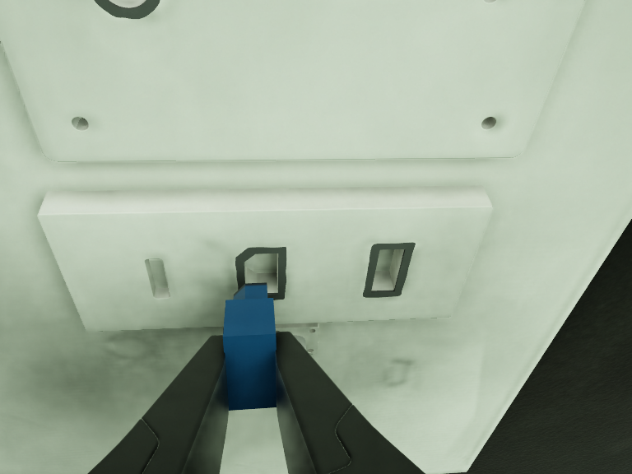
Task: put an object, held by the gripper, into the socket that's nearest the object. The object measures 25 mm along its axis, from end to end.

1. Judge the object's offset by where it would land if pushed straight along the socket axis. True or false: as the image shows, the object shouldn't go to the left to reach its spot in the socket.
True

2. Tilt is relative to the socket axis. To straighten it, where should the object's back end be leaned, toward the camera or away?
It should be leaned away from the camera.

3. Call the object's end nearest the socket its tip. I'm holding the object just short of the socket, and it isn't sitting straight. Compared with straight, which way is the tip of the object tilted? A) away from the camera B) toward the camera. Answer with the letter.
A
